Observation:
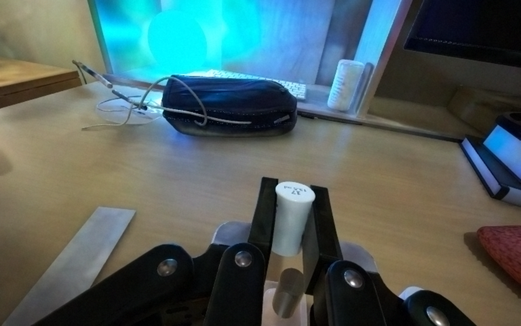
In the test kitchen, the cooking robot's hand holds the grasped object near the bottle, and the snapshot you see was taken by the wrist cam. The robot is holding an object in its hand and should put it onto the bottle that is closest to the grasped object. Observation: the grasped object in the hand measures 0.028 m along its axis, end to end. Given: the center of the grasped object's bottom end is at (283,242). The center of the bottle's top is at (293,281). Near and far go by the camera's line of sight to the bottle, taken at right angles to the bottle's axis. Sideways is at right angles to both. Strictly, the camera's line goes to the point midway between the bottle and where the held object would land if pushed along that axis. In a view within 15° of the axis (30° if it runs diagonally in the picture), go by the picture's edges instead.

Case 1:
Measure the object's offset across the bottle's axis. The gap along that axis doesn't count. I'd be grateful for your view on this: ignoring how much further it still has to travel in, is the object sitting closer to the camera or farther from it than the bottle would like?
farther
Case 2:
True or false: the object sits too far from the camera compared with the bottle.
True
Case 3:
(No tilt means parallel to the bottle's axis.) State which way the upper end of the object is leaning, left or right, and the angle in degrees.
Left, 4 degrees
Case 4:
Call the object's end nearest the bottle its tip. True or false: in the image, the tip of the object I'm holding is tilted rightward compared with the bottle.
True
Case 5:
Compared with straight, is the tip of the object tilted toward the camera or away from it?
The tip is tilted 12° toward the camera.
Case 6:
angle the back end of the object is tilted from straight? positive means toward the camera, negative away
-12°
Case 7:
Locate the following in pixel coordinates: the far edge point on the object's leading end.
(288,231)
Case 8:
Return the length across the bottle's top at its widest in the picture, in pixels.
30 px
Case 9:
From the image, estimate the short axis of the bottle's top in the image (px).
25 px
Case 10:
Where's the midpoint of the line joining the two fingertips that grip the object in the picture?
(290,198)
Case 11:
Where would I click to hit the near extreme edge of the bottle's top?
(289,294)
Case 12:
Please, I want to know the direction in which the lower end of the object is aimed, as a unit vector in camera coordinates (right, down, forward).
[-0.14, 0.92, 0.36]
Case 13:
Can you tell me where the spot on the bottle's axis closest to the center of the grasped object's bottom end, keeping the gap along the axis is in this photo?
(301,259)
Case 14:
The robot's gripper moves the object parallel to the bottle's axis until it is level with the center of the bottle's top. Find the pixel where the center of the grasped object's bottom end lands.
(277,264)
